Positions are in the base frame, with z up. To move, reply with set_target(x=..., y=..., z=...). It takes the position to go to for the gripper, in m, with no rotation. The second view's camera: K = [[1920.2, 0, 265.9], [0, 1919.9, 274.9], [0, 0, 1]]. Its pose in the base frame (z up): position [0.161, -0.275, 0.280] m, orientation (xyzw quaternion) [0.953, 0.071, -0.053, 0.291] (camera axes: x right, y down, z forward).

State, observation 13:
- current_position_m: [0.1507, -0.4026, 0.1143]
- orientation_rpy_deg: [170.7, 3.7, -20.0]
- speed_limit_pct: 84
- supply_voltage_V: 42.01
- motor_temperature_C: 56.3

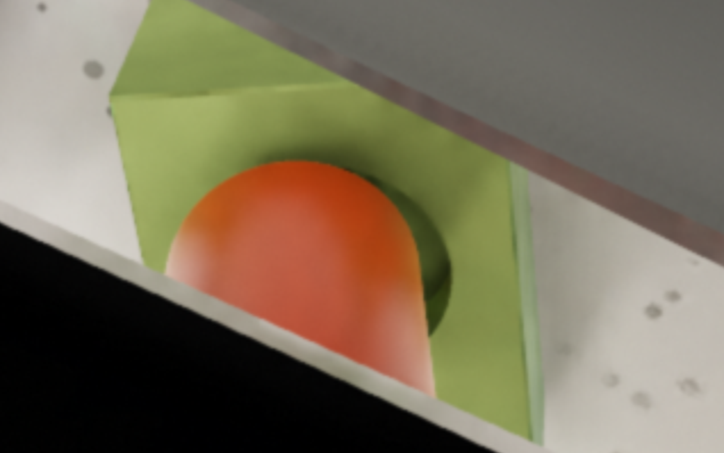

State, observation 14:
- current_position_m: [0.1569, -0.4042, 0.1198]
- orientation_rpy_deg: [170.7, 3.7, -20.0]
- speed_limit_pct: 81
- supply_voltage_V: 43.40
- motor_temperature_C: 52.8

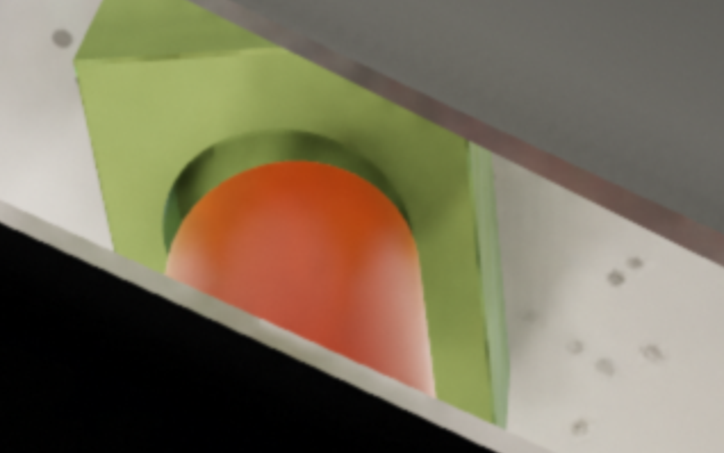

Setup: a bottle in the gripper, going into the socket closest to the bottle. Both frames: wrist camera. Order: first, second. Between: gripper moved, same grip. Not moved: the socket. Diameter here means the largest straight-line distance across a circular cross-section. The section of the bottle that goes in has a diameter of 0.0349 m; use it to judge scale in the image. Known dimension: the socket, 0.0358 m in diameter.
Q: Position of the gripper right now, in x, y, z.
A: [0.1569, -0.4042, 0.1198]
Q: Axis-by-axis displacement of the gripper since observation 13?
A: [0.0062, -0.0016, 0.0055]
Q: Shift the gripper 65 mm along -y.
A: set_target(x=0.1569, y=-0.4692, z=0.1198)
